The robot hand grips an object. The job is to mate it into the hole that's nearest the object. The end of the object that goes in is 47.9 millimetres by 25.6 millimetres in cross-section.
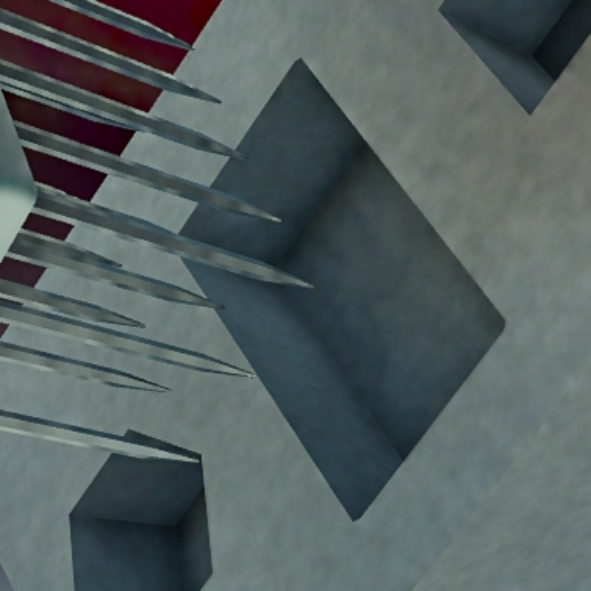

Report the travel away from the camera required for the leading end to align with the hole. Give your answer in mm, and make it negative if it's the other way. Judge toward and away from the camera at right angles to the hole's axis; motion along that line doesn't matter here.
0
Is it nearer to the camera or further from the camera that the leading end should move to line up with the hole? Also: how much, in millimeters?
0 mm
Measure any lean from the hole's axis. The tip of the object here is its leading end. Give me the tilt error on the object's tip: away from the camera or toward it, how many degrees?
Toward the camera, 9°
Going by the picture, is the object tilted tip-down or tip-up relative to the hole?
tip-down
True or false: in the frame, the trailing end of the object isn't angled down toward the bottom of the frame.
True
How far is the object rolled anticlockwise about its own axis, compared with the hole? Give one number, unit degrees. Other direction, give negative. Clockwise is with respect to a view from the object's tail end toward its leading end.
-1
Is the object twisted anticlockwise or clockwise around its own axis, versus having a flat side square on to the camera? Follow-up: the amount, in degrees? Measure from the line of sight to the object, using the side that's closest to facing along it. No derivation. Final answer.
Clockwise, 29 degrees
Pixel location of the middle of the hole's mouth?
(325, 280)
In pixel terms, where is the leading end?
(195, 244)
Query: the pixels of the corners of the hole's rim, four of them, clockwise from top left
(299, 55), (508, 324), (355, 525), (171, 243)
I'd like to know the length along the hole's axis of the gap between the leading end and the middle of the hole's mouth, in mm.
19 mm
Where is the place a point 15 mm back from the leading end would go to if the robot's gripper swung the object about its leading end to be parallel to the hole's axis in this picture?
(75, 211)
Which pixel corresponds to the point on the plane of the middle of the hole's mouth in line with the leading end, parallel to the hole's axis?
(327, 281)
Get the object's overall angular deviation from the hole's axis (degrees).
10 degrees
